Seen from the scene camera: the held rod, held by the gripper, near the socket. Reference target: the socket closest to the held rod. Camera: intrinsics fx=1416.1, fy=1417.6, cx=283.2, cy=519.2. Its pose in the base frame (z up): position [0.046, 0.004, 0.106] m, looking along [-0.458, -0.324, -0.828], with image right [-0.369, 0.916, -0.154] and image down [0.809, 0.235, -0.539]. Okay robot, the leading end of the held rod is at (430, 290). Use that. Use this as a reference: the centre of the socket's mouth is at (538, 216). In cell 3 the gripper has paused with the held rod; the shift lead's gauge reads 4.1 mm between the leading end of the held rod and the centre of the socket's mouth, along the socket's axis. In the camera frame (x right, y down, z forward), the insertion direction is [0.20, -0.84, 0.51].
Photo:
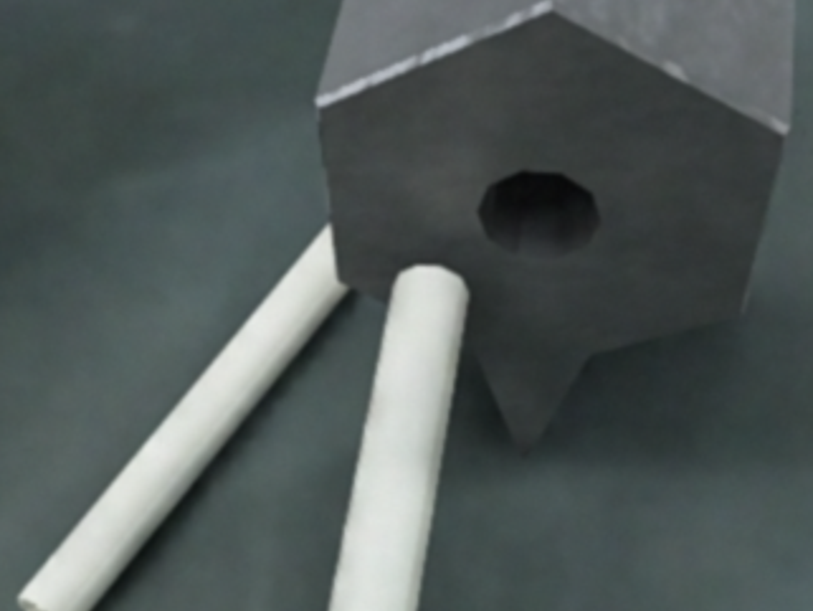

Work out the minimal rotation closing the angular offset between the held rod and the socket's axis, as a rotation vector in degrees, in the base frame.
[0, -1, -1]
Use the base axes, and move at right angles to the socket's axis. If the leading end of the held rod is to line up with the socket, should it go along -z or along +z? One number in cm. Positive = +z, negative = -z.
0.36
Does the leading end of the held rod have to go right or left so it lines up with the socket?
right
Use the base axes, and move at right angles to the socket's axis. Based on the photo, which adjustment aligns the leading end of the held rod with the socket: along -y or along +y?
+y
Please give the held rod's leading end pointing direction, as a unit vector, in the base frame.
[-0.98, -0.18, 0.03]
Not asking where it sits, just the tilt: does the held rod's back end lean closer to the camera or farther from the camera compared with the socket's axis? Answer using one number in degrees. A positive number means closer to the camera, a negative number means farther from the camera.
-1.4
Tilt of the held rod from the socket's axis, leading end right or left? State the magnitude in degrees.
left, 0.7°
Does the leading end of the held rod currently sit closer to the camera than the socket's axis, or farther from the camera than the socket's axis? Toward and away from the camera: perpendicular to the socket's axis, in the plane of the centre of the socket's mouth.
farther
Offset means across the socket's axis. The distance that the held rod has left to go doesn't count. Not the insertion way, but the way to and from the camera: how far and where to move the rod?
4.6 mm closer to the camera
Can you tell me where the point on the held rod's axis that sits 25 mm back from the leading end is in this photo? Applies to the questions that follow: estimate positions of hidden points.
(374, 600)
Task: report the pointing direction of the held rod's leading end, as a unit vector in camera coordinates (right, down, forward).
[0.19, -0.85, 0.49]
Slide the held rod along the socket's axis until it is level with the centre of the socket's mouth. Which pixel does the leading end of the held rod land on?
(439, 247)
